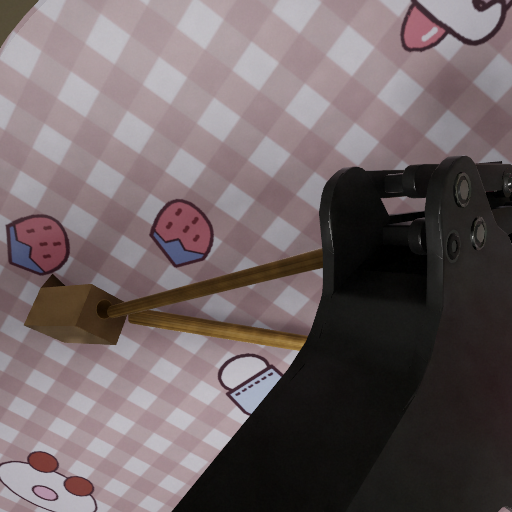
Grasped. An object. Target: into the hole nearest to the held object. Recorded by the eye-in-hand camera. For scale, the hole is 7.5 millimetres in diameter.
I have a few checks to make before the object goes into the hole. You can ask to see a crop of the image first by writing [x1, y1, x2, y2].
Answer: [80, 280, 180, 380]
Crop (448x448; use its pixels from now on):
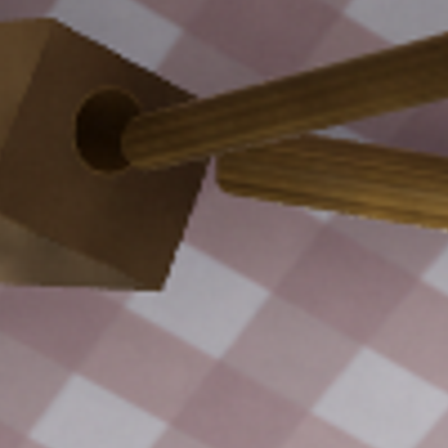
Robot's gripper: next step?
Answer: Tilt the object's rear end 11 degrees down in the image and 14 degrees toward the camera, pivoting on its leading end. Shift the object 1.4 mm up in the image and 1.2 mm toward the camera. Then push it straight in.
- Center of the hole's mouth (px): (109, 131)
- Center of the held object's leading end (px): (134, 145)
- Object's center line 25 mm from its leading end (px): (358, 88)
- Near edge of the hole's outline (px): (73, 131)
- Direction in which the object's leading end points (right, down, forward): [-0.89, 0.24, 0.38]
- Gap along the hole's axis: 2.0 mm
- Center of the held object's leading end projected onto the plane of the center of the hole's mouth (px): (121, 146)
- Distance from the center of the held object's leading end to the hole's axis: 1.9 mm
